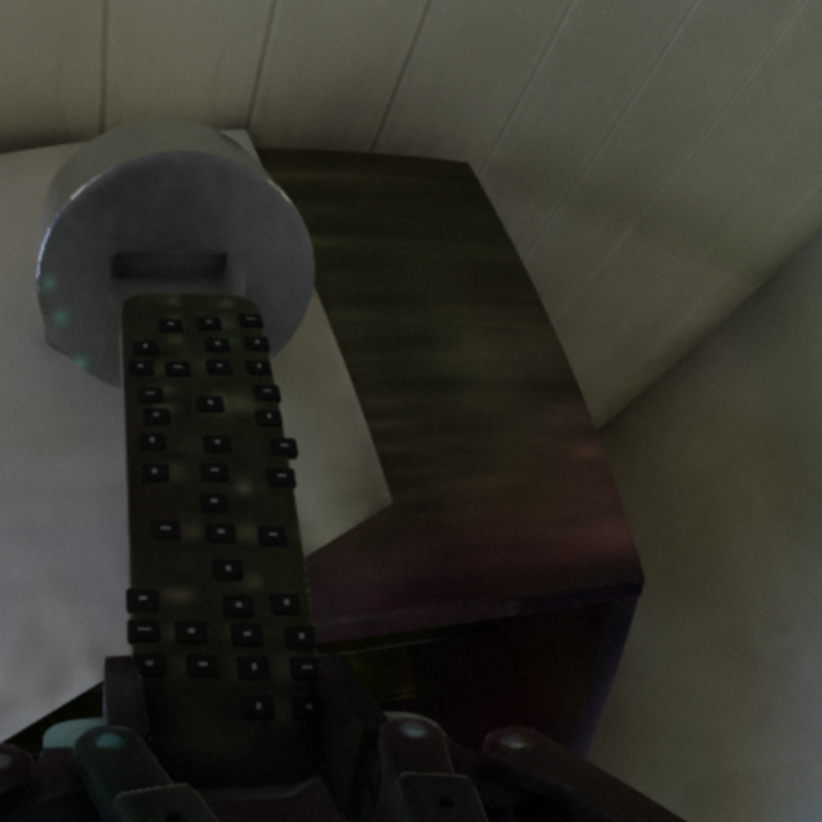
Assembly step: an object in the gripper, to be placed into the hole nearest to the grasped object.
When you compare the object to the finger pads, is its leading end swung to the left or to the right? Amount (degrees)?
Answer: 0.4° right
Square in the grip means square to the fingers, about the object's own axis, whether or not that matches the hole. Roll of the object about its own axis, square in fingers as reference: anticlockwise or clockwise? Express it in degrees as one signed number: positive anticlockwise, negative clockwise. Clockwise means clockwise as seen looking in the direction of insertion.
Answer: 1.1
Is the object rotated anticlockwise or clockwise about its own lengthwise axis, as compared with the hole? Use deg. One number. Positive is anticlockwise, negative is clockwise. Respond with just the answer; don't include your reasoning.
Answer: 0.7
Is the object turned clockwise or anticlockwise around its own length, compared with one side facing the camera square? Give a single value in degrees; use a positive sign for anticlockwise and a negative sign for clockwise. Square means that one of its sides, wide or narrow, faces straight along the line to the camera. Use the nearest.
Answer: -9.9
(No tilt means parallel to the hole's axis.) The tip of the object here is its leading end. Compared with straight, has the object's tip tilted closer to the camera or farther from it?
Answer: Closer to the camera.
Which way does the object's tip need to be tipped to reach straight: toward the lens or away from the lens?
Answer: Away from the lens, by 13.7°.
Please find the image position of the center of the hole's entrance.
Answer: [178, 283]
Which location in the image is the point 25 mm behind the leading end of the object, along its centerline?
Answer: [194, 372]
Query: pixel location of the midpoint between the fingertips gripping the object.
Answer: [218, 691]
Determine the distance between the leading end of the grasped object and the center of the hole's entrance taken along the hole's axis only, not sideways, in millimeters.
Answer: 21.6
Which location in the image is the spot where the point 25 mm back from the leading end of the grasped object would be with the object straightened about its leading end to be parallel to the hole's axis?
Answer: [200, 354]
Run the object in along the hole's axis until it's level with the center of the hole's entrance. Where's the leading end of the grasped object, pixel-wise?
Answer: [177, 283]
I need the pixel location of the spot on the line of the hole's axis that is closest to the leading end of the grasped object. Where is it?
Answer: [188, 312]
